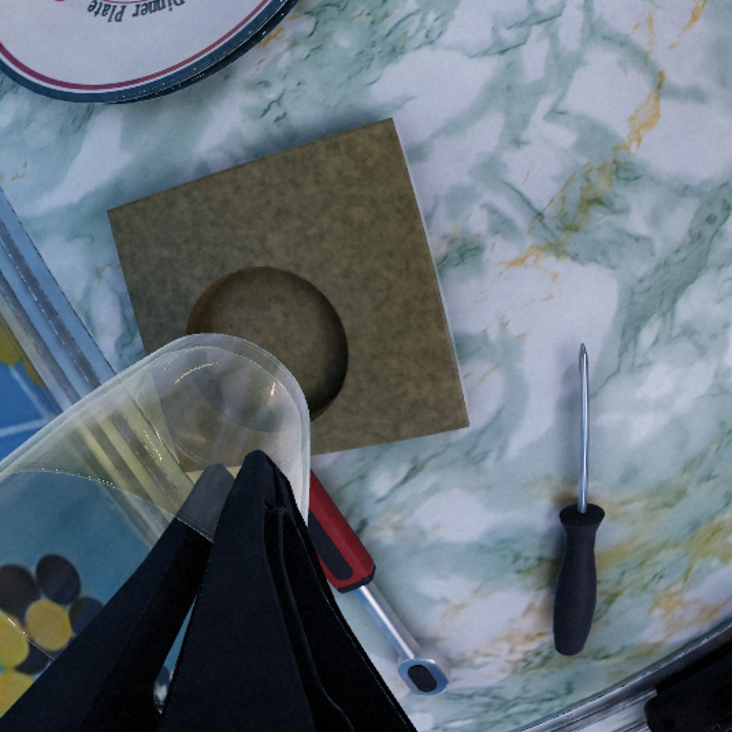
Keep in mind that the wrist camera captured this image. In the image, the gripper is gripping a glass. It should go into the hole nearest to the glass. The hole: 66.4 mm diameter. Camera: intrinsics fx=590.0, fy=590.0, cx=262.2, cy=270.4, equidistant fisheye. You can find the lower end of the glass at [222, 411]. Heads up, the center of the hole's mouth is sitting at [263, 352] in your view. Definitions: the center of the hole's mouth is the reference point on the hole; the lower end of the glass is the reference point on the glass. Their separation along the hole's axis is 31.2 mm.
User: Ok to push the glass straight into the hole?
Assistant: No. Swing the glass's tail end 4 degrees left and 11 degrees up in the image, pivoting on its leading end. Move the glass 4.7 mm right and 14.1 mm up in the image. Then push it straight in.
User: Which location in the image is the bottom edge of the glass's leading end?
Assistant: [229, 479]
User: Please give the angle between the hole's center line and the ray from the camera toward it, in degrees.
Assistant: 23
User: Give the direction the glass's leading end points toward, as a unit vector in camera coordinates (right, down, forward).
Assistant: [0.22, -0.30, 0.93]
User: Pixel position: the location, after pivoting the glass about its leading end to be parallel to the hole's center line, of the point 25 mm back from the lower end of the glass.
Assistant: [193, 437]
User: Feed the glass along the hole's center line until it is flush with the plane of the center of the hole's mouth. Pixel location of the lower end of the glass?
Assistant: [251, 385]
